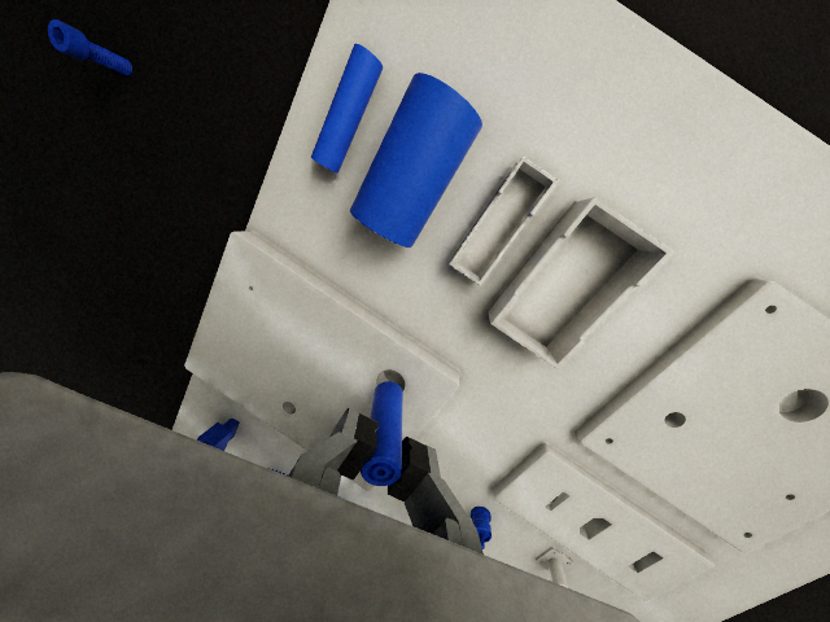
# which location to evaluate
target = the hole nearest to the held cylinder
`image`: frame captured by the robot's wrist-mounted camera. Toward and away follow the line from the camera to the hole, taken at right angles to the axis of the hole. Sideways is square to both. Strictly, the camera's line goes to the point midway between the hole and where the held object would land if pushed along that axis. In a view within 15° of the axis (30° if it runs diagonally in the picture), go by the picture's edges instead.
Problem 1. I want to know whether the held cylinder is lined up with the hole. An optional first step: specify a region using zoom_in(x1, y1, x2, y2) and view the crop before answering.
zoom_in(300, 360, 440, 500)
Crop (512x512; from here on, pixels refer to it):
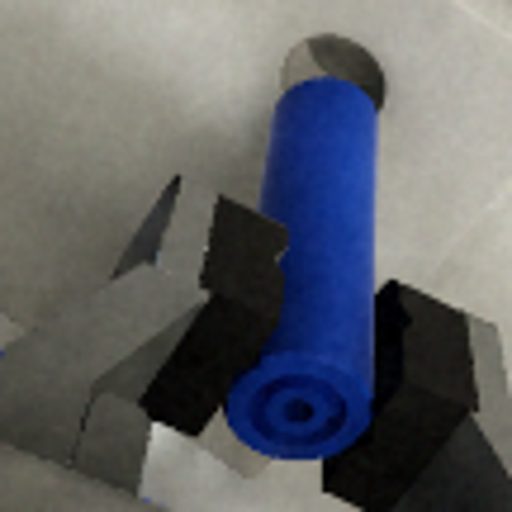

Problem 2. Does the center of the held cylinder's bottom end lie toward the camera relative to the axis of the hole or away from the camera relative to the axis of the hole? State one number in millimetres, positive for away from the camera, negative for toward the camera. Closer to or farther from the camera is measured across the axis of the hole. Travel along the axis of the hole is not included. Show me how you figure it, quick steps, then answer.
Leading end at (325, 119), hole at (332, 84)
Gap along the axis ≈ 4.8 mm
Pushed straight in, it lands at (333, 102)
Its miss has a component of 16.0 px away from the camera
Scale that way ≈ 5.42 px/mm
Offset = 16.0 / 5.42 = 3.0 mm
Final answer: 3.0

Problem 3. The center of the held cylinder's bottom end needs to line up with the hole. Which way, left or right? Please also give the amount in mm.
Left, 1.5 mm

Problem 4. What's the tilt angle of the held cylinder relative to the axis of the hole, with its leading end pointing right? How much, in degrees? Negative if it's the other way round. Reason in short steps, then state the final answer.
Leading end at (325, 119)
30 mm back along its center line: (310, 272)
If it were straight, that would be at (258, 254)
The difference has a component of 55.0 px right
At about 8.05 px/mm, that's 55.0 / 8.05 = 6.8 mm
Its tail end leans asin(6.8 / 30) = 13° that way, so its leading end points left
Final answer: -13
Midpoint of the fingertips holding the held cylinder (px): (309, 280)
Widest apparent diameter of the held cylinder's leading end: 106 px
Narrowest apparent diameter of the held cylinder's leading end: 87 px
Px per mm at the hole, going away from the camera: 5.5
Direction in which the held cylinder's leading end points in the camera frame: [-0.03, -0.36, 0.93]
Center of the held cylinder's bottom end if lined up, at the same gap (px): (324, 100)
